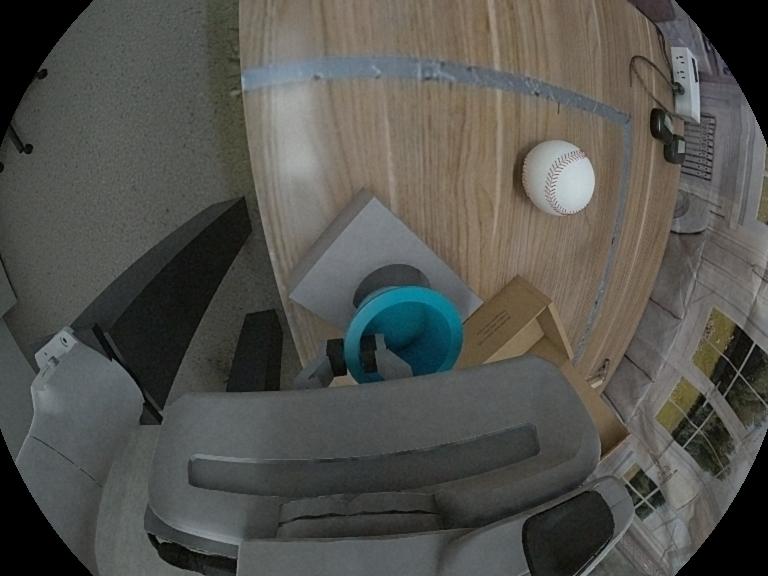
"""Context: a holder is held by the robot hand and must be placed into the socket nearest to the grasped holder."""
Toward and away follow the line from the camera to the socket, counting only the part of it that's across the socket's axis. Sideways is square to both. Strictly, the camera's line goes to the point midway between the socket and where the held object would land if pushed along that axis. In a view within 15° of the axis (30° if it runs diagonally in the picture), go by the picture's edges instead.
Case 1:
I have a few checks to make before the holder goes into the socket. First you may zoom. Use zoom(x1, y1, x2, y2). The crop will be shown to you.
zoom(270, 200, 450, 380)
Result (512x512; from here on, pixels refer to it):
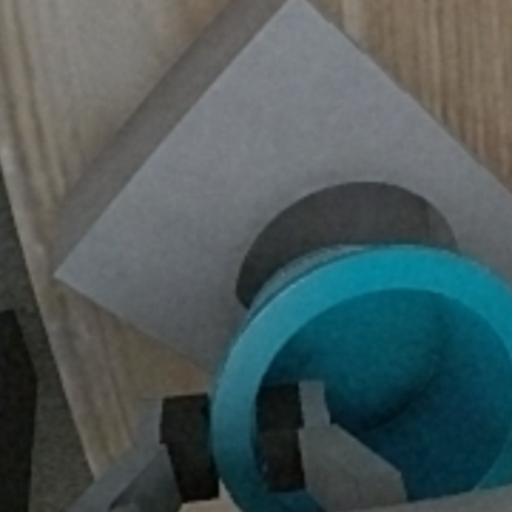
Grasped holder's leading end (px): (344,345)
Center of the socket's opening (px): (351,289)
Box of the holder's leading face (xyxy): [240, 244, 444, 438]
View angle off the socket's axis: 35 degrees
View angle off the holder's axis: 26 degrees
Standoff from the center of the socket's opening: 0.0195 m
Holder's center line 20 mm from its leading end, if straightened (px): (366,393)
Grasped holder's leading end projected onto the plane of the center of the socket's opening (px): (326,306)
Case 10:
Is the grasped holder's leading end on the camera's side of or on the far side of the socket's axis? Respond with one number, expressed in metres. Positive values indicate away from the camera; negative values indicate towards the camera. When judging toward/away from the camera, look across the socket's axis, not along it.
0.0014
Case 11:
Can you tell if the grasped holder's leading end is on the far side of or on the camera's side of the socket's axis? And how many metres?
0.0014 m to the far side
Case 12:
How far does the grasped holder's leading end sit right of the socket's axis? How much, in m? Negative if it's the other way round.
-0.0083
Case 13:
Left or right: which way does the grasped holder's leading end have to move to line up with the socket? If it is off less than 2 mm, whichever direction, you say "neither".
Right
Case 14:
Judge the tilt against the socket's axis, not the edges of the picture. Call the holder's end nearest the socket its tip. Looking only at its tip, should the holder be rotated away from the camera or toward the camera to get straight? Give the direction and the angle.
Toward the camera, 13°
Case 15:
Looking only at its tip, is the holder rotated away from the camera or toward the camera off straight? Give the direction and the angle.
Away from the camera, 13°
